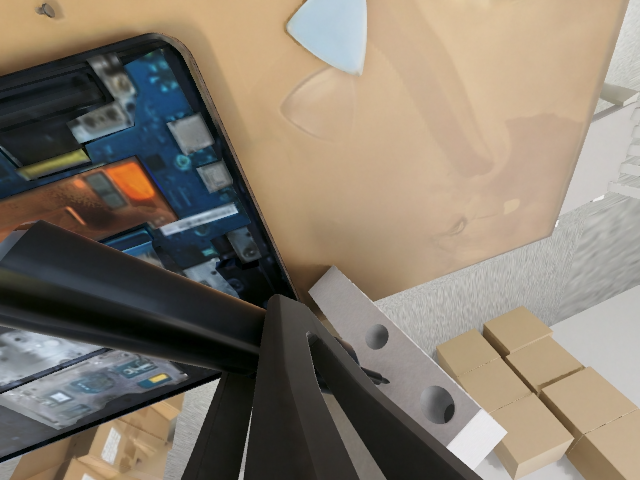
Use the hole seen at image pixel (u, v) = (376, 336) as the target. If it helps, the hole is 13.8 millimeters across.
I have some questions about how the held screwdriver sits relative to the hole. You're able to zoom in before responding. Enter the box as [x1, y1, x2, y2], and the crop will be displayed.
[250, 240, 490, 480]
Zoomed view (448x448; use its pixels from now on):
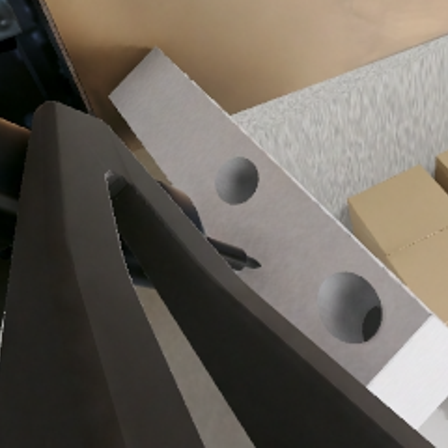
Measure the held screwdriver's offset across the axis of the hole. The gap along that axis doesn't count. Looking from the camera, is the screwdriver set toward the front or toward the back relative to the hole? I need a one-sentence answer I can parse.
It is set toward the front.
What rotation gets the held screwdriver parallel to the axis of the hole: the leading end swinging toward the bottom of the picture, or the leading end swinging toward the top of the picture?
Down
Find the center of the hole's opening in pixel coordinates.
(236, 180)
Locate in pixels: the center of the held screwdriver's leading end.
(259, 265)
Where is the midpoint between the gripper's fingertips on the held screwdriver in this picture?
(37, 153)
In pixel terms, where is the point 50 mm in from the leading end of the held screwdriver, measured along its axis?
(120, 223)
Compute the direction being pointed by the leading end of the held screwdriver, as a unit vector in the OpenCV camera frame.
[0.66, 0.47, 0.59]
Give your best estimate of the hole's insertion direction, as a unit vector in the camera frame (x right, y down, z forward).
[0.59, 0.58, 0.56]
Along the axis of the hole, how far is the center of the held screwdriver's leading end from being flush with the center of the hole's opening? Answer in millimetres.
4 mm
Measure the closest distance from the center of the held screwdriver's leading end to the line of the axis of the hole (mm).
25 mm
